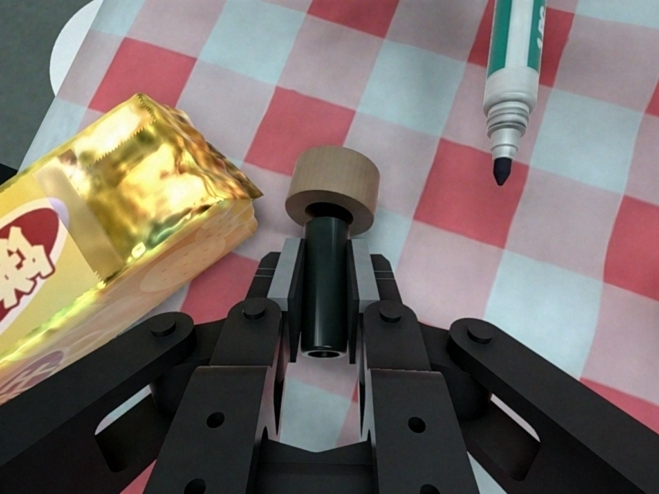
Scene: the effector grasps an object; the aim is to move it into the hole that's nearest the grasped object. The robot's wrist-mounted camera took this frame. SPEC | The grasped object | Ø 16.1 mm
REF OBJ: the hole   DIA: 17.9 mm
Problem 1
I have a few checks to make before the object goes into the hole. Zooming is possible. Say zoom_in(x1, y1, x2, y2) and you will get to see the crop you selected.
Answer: zoom_in(200, 130, 450, 380)
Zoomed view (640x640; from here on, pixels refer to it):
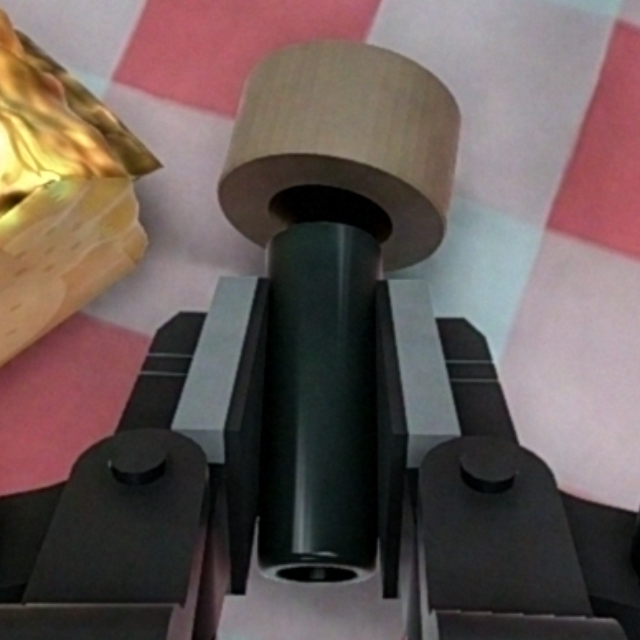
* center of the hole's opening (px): (330, 219)
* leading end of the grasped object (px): (324, 251)
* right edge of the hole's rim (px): (392, 232)
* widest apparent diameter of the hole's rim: 127 px
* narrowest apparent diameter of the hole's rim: 62 px
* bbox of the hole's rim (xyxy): [267, 184, 392, 250]
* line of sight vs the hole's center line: 61°
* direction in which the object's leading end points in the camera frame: [0.02, -0.88, 0.48]
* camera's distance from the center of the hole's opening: 12.3 cm
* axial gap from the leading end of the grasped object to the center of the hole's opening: 5.1 mm
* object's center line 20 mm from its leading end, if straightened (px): (296, 385)
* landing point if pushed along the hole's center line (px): (330, 220)
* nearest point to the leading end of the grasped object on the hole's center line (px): (323, 251)

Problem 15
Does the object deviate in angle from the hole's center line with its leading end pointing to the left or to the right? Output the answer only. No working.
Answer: left

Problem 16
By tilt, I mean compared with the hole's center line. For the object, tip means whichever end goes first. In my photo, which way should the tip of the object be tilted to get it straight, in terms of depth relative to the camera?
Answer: Toward the camera

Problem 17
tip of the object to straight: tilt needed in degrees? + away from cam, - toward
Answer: -5°
